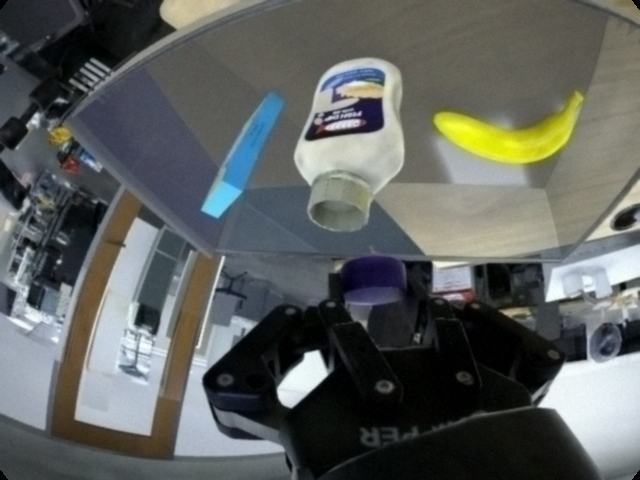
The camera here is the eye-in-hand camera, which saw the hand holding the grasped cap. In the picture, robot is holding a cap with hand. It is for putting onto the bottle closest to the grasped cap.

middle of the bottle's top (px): (337, 216)
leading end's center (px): (371, 269)
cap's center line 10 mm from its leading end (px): (372, 284)
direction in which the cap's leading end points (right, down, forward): [0.01, -0.89, 0.46]
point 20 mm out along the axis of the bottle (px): (332, 247)
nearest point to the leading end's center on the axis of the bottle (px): (332, 250)
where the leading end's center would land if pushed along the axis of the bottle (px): (374, 237)
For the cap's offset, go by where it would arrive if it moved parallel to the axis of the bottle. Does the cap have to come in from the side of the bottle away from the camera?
Yes
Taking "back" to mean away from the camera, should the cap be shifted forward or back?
forward
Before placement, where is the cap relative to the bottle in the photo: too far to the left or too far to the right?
It's too far to the right.
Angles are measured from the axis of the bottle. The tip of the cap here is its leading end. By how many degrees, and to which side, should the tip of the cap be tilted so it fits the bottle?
9° to the right
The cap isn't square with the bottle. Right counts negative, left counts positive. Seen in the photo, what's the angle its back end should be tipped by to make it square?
9°
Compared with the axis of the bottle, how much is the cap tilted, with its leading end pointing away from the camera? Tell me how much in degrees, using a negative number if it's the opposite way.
+1
